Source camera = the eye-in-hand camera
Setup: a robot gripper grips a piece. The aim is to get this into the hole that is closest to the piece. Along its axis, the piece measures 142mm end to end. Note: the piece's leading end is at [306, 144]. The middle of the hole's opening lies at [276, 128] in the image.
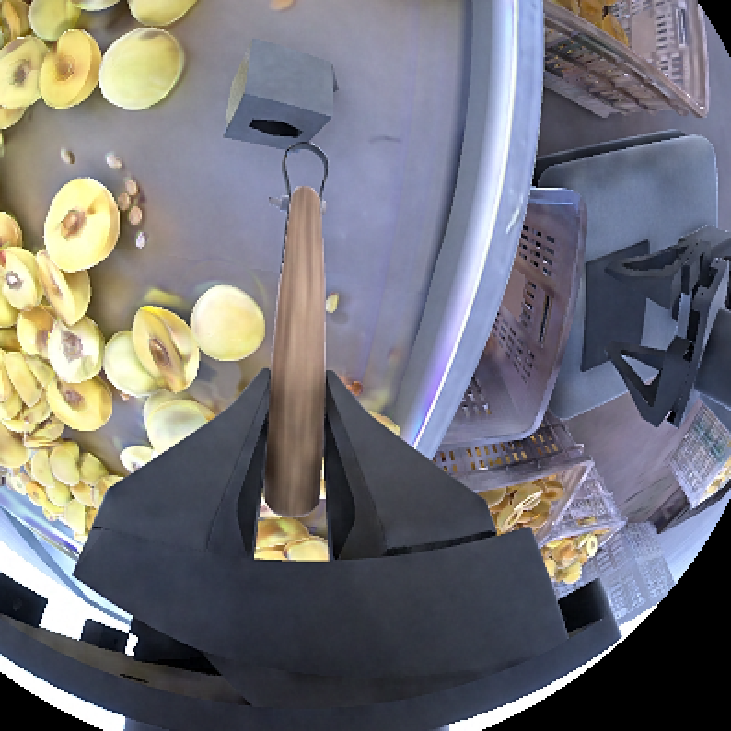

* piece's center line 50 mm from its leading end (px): [302, 254]
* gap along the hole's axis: 0.82 cm
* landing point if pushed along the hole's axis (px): [306, 129]
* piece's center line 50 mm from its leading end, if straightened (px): [303, 259]

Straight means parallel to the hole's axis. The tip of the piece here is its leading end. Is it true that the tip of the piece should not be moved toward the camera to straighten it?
No

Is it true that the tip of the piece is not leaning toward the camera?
Yes

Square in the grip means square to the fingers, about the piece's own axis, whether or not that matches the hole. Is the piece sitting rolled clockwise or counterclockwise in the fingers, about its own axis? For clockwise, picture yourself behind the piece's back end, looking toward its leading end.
clockwise

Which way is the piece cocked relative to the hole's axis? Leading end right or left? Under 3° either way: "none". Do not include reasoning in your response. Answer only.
none

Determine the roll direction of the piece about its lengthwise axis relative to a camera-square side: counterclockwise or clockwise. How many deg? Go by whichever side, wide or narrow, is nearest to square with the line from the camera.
clockwise, 10°
